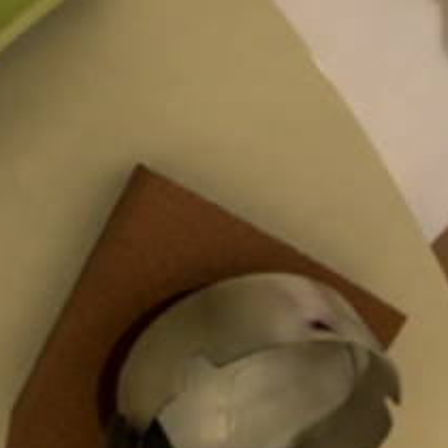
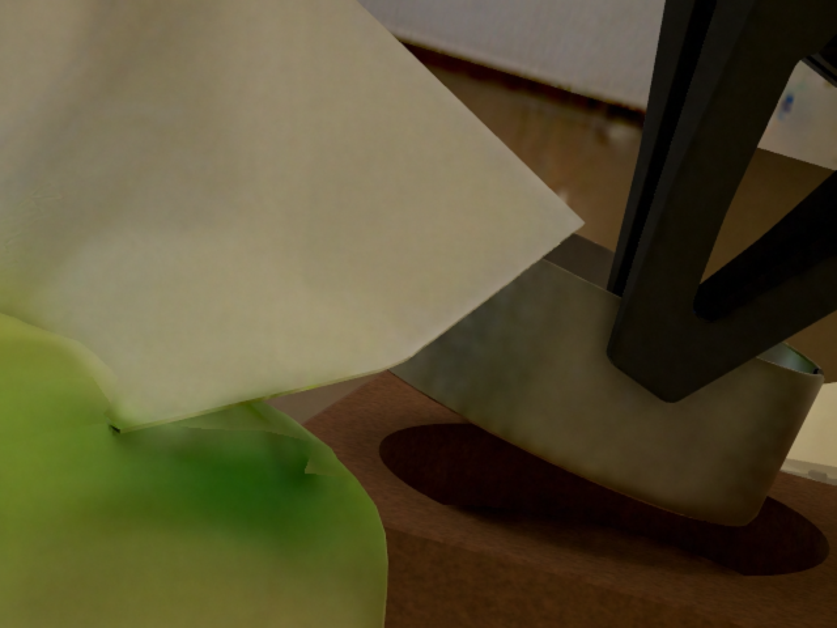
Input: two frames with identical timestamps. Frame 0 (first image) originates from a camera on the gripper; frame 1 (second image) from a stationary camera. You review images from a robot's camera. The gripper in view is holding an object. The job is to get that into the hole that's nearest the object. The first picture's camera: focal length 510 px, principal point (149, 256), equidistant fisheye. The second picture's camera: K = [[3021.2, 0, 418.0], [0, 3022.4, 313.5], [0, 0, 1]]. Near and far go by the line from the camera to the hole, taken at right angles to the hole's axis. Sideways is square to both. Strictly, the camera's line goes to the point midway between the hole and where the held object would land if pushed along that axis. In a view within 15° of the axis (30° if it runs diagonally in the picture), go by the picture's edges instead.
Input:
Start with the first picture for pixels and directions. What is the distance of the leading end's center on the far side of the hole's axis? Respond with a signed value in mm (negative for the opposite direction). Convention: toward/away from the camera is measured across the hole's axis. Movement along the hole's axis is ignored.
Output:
-7
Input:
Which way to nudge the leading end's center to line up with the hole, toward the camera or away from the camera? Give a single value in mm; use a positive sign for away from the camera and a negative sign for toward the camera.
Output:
+7
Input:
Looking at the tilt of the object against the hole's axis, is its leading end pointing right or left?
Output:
right
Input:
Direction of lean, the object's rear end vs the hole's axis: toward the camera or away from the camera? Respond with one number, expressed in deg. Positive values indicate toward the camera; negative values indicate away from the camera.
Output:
-12
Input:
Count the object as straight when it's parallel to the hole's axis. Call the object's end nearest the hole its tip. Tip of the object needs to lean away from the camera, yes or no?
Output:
Yes
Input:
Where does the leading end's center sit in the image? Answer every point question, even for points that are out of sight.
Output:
(243, 378)
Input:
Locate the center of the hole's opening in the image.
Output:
(216, 395)
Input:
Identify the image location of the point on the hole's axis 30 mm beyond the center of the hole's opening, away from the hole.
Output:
(243, 446)
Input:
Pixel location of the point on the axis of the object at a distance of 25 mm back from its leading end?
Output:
(268, 436)
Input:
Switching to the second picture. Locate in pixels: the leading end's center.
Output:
(545, 425)
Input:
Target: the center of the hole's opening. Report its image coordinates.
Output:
(603, 495)
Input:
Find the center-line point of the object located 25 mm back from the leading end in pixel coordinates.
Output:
(606, 299)
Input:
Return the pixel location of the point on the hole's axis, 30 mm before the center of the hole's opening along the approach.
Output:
(641, 334)
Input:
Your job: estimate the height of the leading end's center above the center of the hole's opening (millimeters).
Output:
10 mm
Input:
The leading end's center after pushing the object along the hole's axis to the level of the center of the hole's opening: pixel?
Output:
(533, 477)
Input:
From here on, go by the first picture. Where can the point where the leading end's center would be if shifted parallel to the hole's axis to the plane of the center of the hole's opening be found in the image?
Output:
(234, 364)
